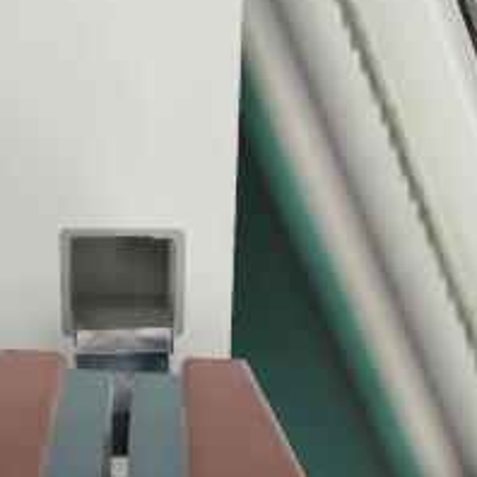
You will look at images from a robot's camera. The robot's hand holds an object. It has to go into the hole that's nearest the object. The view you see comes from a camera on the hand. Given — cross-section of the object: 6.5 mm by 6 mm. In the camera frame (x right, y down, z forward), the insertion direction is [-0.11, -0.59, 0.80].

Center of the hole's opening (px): (122, 284)
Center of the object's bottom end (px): (128, 361)
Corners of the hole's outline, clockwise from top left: (68, 237), (176, 237), (174, 329), (71, 329)
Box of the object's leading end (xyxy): [77, 323, 178, 397]
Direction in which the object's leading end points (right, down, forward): [-0.02, -0.59, 0.81]
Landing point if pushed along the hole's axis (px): (123, 313)

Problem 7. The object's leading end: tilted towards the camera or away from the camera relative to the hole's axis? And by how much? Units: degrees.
Away, 0.7°

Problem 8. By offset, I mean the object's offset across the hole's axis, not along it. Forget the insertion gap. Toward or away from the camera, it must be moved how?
Toward the camera

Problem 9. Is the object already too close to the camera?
No

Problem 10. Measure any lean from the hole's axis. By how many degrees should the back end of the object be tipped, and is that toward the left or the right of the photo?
5.2°, toward the right.

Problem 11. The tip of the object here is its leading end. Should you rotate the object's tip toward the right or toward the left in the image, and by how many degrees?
Toward the left, 5.2°
